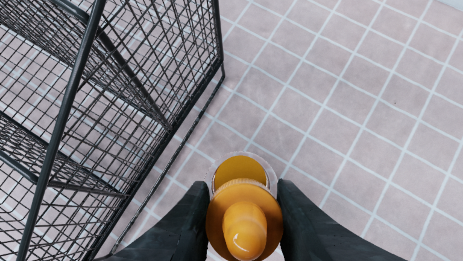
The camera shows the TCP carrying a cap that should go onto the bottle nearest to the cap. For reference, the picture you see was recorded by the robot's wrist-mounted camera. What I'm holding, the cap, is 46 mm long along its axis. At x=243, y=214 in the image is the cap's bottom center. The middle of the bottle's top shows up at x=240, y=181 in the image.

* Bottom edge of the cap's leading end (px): x=243, y=251
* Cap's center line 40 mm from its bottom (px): x=245, y=239
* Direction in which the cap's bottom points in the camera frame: [0.03, 0.13, 0.99]
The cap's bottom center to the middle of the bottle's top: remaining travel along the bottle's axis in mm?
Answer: Can't tell exactly from nearly end-on: about 3 to 17 mm. A side view would help.
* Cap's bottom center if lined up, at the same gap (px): x=240, y=179
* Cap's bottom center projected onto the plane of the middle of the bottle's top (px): x=243, y=213
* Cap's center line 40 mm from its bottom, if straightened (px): x=244, y=218
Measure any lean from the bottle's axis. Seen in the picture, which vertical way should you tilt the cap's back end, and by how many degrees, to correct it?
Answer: Up, 8°
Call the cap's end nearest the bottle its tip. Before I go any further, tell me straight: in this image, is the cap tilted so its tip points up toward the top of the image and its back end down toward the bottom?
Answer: Yes
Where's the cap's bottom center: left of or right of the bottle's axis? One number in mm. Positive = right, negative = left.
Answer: 1.2
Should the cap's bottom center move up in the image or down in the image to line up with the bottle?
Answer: Up
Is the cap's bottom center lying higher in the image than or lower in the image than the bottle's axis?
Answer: Lower
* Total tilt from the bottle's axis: 8 degrees
